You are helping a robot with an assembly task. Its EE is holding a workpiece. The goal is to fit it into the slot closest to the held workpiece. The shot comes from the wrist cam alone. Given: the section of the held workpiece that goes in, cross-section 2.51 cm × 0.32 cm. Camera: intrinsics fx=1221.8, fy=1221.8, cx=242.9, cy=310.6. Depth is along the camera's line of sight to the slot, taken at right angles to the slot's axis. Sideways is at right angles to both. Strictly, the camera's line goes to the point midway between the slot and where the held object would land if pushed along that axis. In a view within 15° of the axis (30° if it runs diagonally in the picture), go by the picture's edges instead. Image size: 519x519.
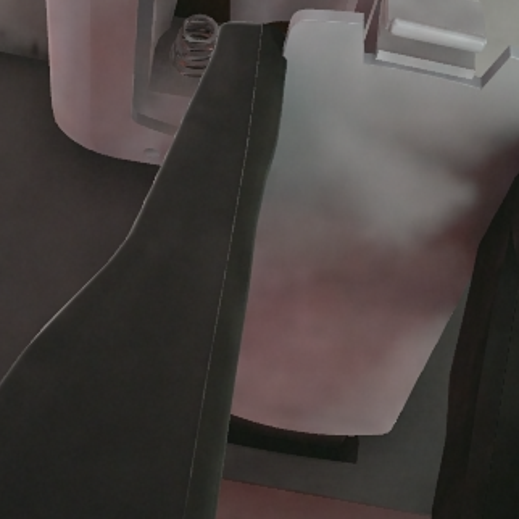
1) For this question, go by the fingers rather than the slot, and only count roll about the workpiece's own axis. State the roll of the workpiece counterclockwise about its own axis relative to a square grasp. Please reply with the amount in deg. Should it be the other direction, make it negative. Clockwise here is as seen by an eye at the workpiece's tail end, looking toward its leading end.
1

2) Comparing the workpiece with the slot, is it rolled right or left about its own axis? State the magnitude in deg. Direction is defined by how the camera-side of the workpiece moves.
0°

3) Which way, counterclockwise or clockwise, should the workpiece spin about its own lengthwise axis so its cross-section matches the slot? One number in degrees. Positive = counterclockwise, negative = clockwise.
0

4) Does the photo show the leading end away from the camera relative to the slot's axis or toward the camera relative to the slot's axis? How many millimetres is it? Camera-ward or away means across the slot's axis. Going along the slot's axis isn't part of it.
Toward, 0.5 mm

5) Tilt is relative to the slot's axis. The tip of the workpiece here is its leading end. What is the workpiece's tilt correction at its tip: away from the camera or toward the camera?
The tip needs 15° away from the camera.

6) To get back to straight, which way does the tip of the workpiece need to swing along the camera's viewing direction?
Away from the camera
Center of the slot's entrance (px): x=256, y=427
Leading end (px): x=287, y=421
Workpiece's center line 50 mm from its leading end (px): x=397, y=132
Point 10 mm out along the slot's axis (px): x=268, y=403
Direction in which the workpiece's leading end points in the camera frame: [-0.18, 0.62, 0.77]
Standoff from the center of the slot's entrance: 8.7 mm
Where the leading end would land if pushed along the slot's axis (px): x=276, y=441
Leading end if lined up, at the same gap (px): x=266, y=406
